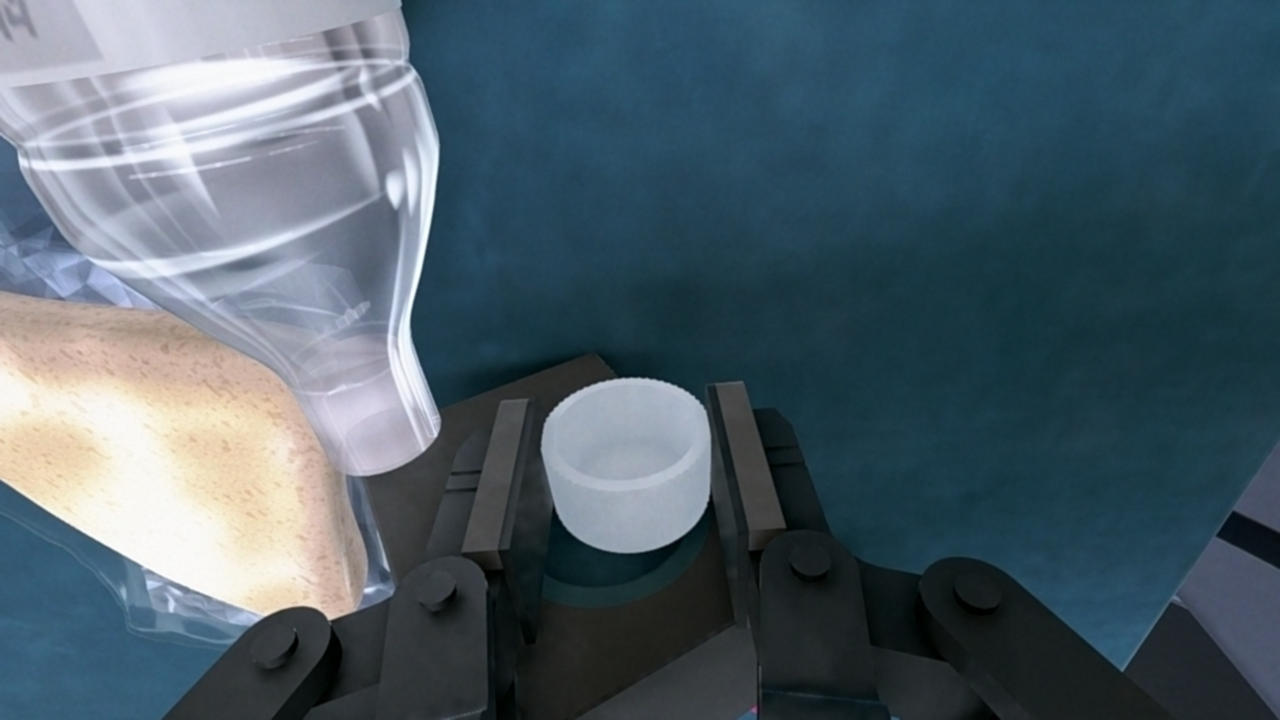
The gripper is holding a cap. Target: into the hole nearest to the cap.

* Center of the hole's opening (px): (603, 514)
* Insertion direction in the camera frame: [0.08, 0.82, 0.57]
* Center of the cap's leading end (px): (632, 494)
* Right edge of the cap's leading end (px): (707, 483)
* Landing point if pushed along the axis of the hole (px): (633, 502)

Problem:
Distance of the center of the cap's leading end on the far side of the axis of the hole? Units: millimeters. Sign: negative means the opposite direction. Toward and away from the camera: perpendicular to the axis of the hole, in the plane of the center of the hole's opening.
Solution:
2.0

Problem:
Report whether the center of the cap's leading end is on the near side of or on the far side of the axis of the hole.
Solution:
Far side
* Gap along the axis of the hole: 2.3 mm

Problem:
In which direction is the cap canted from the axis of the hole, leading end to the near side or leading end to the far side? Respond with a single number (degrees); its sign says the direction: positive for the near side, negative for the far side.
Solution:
-1

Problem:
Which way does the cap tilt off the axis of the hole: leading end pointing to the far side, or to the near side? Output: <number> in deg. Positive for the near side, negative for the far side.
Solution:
-1

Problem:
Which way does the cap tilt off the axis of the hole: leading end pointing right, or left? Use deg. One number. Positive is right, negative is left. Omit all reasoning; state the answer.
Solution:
0
